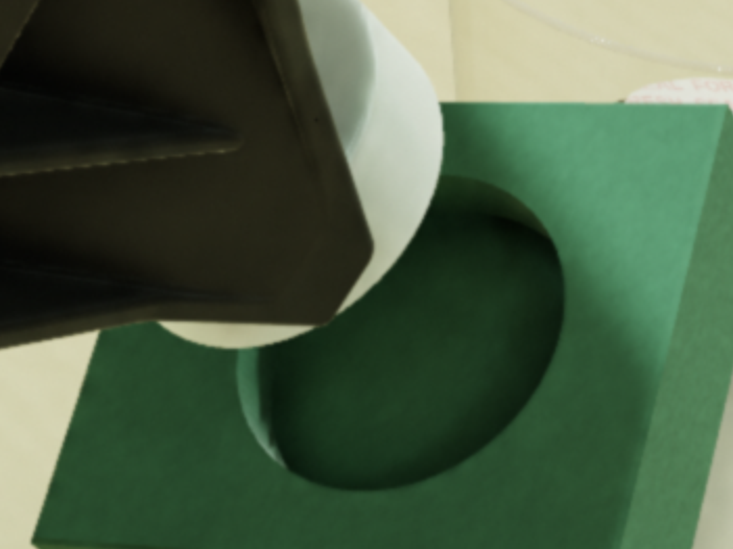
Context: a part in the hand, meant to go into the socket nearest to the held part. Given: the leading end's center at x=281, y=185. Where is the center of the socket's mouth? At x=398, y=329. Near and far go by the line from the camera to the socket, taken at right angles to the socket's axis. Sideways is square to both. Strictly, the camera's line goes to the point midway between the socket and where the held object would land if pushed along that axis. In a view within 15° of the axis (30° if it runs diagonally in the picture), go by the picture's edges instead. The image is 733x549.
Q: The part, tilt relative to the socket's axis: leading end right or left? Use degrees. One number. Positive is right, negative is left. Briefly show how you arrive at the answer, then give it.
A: Leading end at x=281, y=185
10 mm back along its center line: x=239, y=144
If it were straight, that would be at x=244, y=142
The difference has a component of 5.1 px left
At about 8.46 px/mm, that's 5.1 / 8.46 = 0.6 mm
Its back end leans asin(0.6 / 10) = 3° that way, so its leading end points right
So: +3
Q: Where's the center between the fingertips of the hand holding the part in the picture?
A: x=268, y=155
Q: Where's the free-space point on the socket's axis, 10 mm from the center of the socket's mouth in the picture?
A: x=366, y=292
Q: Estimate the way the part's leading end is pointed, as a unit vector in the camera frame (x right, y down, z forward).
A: [0.44, 0.47, 0.77]
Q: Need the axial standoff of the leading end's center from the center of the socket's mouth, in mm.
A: 35.9 mm
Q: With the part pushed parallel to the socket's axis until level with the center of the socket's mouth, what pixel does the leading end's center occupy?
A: x=400, y=324
